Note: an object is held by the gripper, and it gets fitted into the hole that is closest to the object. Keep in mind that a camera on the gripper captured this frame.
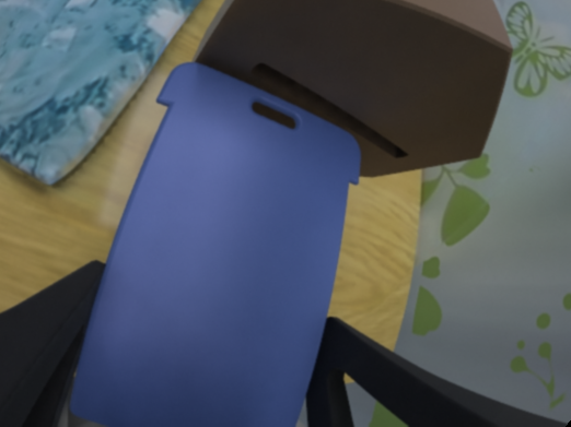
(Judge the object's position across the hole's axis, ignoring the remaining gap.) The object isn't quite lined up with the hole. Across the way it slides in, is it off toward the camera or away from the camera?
toward
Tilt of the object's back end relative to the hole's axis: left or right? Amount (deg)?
right, 1°
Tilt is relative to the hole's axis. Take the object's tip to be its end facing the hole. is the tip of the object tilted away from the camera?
yes
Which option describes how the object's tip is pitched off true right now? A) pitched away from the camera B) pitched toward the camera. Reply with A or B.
A
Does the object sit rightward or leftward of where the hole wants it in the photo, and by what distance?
Leftward, 23 mm
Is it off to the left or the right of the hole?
left
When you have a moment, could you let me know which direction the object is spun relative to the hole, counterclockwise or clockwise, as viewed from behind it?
Counterclockwise
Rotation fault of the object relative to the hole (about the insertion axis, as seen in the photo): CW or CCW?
CCW
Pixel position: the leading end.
(278, 98)
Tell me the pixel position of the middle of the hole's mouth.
(344, 118)
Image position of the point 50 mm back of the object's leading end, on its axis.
(237, 257)
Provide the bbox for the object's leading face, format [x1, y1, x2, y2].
[192, 59, 353, 136]
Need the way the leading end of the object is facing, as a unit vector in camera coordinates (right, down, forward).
[0.25, -0.88, 0.41]
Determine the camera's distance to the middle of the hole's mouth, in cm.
10.0 cm
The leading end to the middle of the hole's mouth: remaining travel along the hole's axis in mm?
2 mm
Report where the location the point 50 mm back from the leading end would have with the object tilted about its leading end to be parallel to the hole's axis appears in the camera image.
(237, 257)
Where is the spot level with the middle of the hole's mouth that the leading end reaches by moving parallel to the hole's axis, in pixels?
(279, 93)
